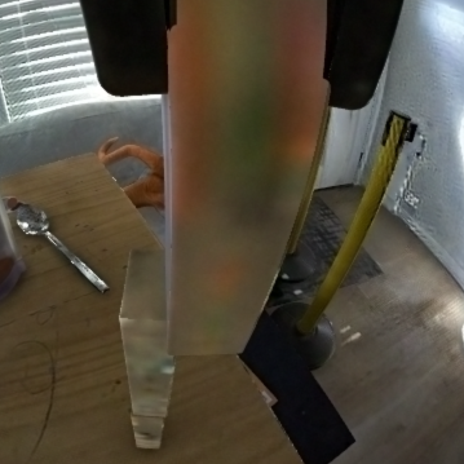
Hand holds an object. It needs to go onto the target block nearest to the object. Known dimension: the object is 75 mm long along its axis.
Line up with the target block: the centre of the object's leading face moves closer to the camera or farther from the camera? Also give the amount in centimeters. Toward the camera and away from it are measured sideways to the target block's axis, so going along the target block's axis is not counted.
1.34 cm farther

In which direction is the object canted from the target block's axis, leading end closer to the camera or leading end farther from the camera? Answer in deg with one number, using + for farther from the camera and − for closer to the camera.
2

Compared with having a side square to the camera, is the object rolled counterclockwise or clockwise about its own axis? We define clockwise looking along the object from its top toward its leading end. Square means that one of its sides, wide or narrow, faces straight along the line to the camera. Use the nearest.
Counterclockwise

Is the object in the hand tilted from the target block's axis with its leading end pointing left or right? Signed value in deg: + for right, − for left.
-1

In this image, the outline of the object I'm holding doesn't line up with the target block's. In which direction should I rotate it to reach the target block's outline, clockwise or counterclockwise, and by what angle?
Clockwise, 3°.

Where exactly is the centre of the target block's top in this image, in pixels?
[152, 280]

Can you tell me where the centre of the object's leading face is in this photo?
[201, 303]

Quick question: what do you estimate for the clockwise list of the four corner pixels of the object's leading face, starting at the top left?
[164, 260], [226, 259], [243, 354], [166, 356]

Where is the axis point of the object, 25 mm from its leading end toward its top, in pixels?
[215, 209]

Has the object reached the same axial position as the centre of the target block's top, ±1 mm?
No

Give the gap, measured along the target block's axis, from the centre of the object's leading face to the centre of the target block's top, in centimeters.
0.88

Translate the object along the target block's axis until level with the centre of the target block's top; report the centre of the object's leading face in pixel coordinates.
[197, 325]

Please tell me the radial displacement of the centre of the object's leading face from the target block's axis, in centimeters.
1.78
